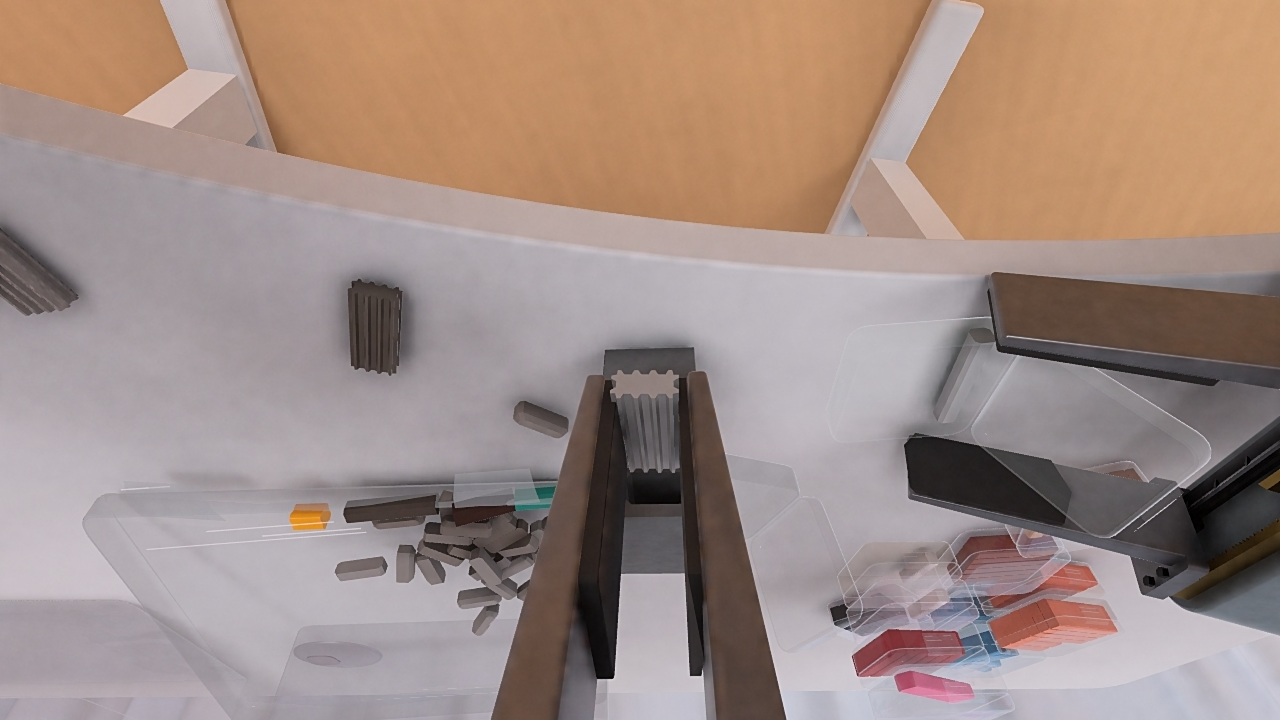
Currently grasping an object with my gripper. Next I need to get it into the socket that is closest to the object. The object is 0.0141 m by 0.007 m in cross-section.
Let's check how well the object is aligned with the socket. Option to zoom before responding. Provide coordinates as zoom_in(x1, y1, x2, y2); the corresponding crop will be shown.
zoom_in(490, 300, 750, 560)
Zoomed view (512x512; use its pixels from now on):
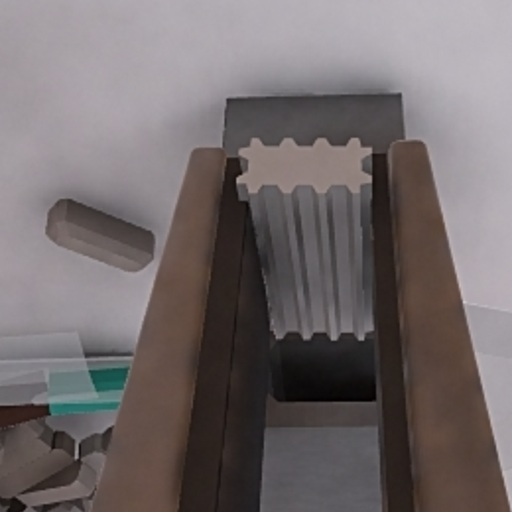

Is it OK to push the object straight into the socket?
No. Swing the object's back end 7 degrees away from the viewer, pivoting on its leading end. Roll it 2 degrees anticlockwise, as seen from its back end. Then guide it straight in.

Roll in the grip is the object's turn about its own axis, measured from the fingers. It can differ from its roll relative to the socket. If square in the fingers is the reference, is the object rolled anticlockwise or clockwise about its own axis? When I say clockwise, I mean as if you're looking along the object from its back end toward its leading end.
clockwise
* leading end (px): (320, 315)
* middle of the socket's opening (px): (327, 369)
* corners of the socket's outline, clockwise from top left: (268, 340), (386, 338), (390, 401), (266, 402)
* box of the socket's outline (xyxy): [266, 338, 390, 402]
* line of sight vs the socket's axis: 30 degrees
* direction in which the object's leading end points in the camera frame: [0.06, 0.59, 0.81]
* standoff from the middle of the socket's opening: 14 mm
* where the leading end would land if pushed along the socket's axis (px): (323, 370)
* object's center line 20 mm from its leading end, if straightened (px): (314, 222)
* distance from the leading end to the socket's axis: 1 mm
